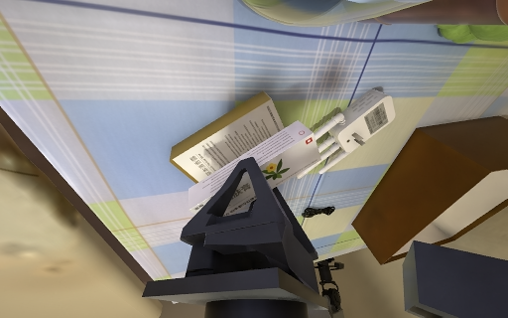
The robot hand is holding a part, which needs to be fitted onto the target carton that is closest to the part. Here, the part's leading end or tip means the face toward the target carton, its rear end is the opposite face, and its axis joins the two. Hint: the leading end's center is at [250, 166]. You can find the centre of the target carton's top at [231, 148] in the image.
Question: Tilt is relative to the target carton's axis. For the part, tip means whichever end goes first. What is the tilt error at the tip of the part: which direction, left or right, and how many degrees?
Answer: Left, 3°
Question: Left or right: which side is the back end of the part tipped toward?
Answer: Right
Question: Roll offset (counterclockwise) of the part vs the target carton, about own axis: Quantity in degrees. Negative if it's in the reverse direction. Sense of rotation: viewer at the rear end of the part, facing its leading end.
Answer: 0
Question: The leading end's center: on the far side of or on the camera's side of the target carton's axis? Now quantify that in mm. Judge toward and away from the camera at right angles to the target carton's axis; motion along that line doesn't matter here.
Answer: 6.7 mm to the camera's side
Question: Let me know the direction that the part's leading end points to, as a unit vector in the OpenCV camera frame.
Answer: [-0.30, -0.57, 0.77]
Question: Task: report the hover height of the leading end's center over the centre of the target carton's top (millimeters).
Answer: 49.8
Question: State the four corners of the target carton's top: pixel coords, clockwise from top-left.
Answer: [168, 161], [271, 98], [288, 136], [200, 187]
